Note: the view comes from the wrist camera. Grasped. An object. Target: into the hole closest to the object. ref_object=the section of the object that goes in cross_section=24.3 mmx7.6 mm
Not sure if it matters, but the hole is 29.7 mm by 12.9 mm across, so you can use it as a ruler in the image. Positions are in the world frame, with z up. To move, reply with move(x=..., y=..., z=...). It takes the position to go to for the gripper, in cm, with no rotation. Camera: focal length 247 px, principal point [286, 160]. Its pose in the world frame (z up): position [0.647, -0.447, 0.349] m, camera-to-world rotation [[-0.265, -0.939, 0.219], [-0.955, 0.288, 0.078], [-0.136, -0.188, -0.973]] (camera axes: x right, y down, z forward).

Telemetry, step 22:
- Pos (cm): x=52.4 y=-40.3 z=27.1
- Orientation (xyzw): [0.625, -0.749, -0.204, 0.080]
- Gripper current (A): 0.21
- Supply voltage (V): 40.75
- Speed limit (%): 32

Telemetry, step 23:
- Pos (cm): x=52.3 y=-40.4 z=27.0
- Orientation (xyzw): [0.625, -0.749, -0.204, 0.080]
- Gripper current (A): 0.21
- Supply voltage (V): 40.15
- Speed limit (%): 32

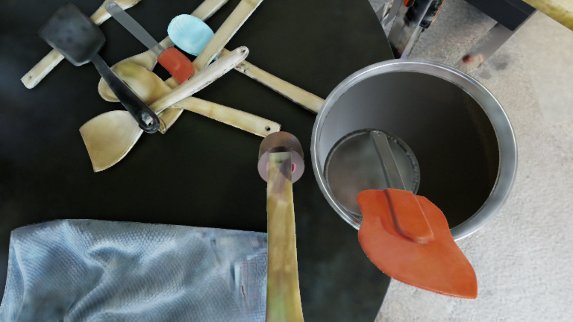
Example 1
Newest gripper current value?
0.21 A

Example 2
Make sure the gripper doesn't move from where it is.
move(x=52.3, y=-40.4, z=27.0)
